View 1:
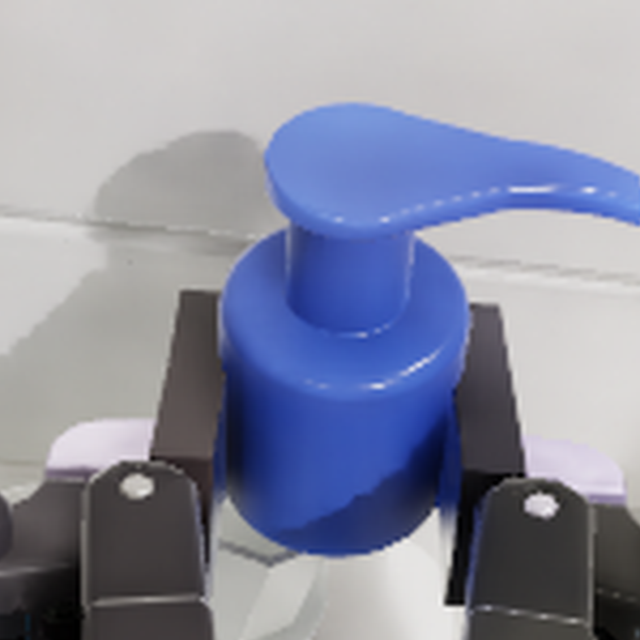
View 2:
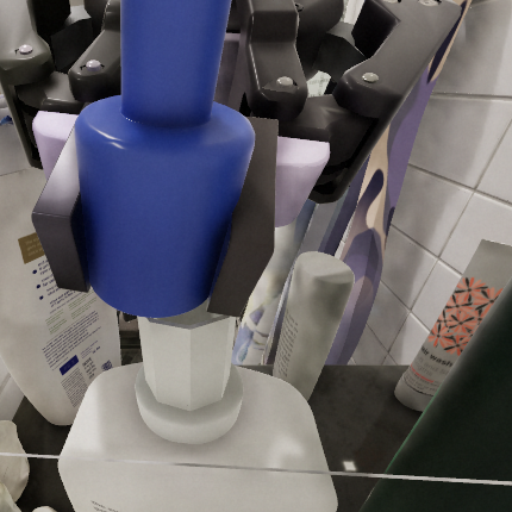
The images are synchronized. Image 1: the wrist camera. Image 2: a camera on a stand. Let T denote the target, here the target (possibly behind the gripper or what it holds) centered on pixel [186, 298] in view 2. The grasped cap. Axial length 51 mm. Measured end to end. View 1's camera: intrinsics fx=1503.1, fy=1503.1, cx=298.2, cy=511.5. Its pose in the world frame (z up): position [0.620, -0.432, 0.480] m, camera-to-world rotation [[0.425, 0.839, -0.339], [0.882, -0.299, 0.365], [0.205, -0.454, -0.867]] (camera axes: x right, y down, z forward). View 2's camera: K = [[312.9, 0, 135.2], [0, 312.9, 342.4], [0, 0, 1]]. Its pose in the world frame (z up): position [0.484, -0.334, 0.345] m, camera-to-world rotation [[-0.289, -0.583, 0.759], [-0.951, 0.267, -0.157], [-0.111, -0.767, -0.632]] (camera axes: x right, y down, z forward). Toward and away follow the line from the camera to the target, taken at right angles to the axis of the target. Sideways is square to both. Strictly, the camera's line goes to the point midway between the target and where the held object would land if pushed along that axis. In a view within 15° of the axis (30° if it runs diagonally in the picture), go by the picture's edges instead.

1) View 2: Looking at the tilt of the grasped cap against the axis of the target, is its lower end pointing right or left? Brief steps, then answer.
Lower end at (151, 272)
30 mm back along its center line: (164, 125)
If it were straight, that would be at (138, 118)
The difference has a component of 26.8 px right
At about 5.9 px/mm, that's 26.8 / 5.9 = 4.5 mm
Its back end leans asin(4.5 / 30) = 9° that way, so its lower end points left
So: Left

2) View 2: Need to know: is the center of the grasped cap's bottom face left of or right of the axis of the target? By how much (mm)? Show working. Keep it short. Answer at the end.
Lower end at (151, 272), target at (186, 298)
Gap along the axis ≈ 7.2 mm
Pushed straight on, it lands at (154, 298)
Its miss has a component of 32.1 px left
Scale that way ≈ 4.03 px/mm
Offset = 32.1 / 4.03 = 8.0 mm
So: Left, 8.0 mm

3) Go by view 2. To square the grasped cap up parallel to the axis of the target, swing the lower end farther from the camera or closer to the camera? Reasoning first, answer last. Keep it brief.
If it were straight, the grasped cap would be seen about 63° from end-on
It's seen about 52° from end-on
Its back end leans 63 - 52 = 11° closer to the camera, so its lower end points farther from the camera
So: Closer
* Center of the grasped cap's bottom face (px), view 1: (332, 466)
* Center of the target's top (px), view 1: (262, 482)
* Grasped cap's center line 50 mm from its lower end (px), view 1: (356, 166)
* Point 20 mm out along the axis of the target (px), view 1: (292, 407)
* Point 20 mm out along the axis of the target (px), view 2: (185, 215)
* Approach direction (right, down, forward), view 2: [0.11, 0.77, 0.63]
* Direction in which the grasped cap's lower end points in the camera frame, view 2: [-0.03, 0.63, 0.78]
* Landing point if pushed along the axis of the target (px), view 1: (320, 491)
